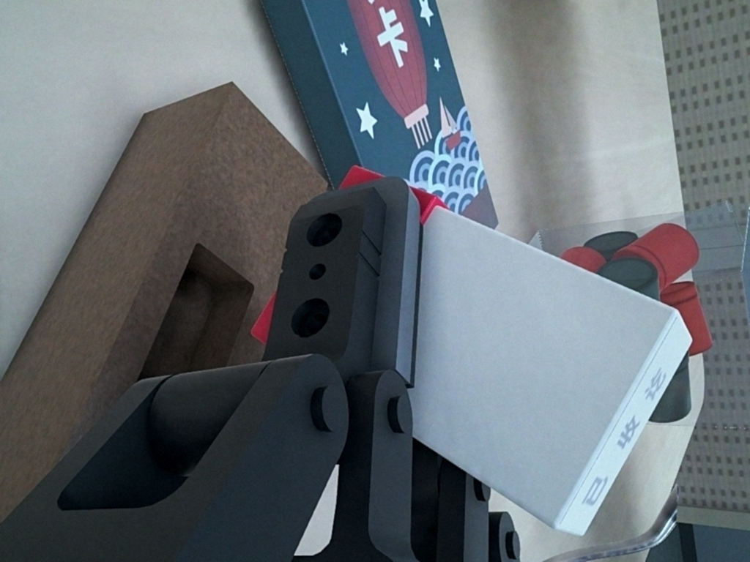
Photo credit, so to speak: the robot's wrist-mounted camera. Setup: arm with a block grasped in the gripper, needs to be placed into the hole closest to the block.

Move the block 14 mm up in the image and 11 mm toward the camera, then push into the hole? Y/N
No. That move goes the wrong way. Swing the block's tail end 25° up in the image and 10° away from the camera, pivoting on its leading end. Roll it 8° clockwise, as seen from its tail end. Move the block 14 mm down in the image and 11 mm toward the camera. Then push it straight in.
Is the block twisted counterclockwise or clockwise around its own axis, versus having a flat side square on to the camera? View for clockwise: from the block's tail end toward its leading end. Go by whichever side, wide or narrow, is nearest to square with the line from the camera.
Clockwise
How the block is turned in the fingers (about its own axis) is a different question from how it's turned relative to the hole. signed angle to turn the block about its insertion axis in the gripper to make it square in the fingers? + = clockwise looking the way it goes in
+9°
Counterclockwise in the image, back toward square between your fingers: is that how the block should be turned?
No
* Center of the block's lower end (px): (328, 265)
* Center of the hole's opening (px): (195, 344)
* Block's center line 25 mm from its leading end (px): (417, 314)
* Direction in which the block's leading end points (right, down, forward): [-0.68, -0.36, 0.64]
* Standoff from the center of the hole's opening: 28 mm
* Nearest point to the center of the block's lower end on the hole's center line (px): (296, 340)
